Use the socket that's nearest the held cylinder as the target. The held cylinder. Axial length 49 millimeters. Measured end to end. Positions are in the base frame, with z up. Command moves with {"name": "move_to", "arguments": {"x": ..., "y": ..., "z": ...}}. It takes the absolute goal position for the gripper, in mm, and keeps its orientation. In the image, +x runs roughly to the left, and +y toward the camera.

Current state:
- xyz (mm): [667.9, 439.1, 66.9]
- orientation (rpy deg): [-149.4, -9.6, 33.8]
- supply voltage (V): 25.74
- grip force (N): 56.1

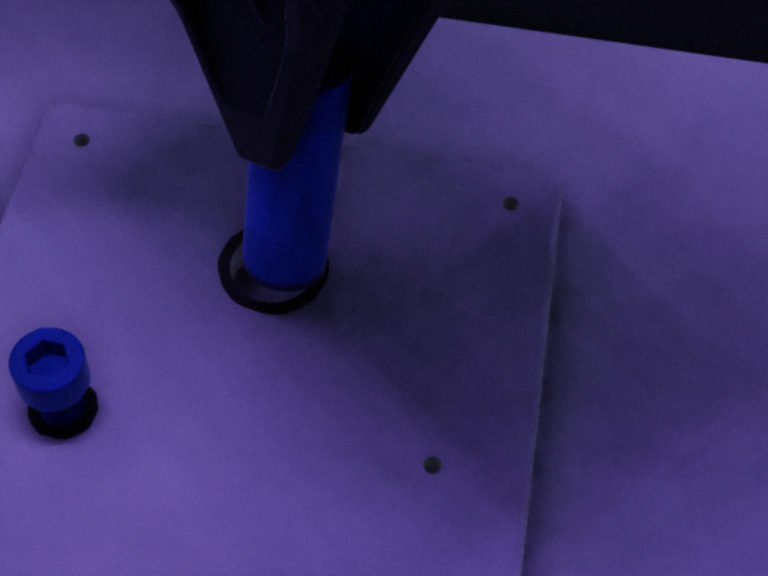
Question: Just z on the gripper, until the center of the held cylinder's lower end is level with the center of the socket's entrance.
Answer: {"name": "move_to", "arguments": {"x": 667.9, "y": 439.1, "z": 59.0}}
